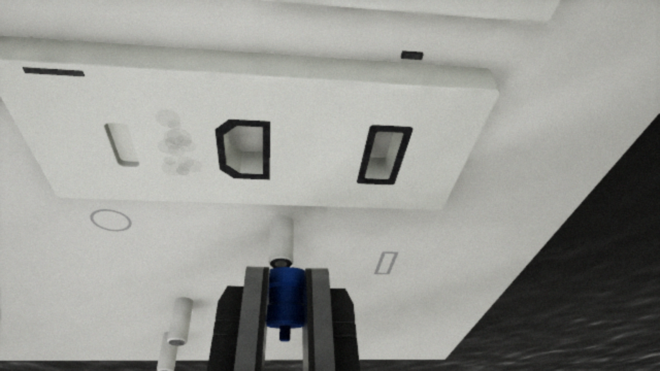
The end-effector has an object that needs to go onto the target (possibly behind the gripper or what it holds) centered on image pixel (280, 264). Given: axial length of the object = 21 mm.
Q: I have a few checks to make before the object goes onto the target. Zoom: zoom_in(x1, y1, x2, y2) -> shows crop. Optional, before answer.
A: zoom_in(220, 230, 350, 360)
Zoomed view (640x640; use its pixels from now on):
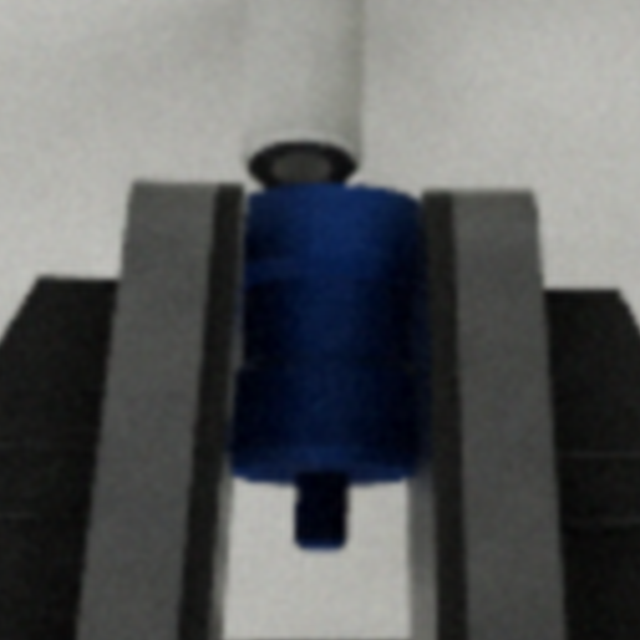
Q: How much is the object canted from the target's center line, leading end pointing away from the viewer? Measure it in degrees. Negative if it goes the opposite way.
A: -14
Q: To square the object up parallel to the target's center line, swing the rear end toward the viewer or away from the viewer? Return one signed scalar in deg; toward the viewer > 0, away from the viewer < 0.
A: 14
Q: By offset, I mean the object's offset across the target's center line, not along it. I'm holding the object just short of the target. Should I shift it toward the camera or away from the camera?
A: I should shift it away from the camera.
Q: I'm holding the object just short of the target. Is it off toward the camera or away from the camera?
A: It's off toward the camera.
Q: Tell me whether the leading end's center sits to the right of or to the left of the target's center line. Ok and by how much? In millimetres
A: Right, 2.0 mm
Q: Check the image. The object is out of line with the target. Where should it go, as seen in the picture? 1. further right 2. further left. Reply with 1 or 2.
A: 2
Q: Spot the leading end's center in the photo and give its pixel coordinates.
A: (331, 207)
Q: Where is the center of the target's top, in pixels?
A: (301, 169)
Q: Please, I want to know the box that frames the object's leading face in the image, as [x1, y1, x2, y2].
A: [232, 182, 429, 231]
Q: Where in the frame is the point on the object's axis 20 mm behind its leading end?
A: (320, 538)
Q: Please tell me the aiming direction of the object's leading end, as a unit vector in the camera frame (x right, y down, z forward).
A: [-0.01, -0.91, 0.42]
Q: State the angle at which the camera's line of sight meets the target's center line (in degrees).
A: 61°
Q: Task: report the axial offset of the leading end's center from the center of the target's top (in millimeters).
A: 4.6 mm
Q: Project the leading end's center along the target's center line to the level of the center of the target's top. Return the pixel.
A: (333, 143)
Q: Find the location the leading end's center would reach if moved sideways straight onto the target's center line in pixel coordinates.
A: (299, 232)
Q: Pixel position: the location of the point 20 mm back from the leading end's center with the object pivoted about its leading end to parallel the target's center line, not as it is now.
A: (325, 517)
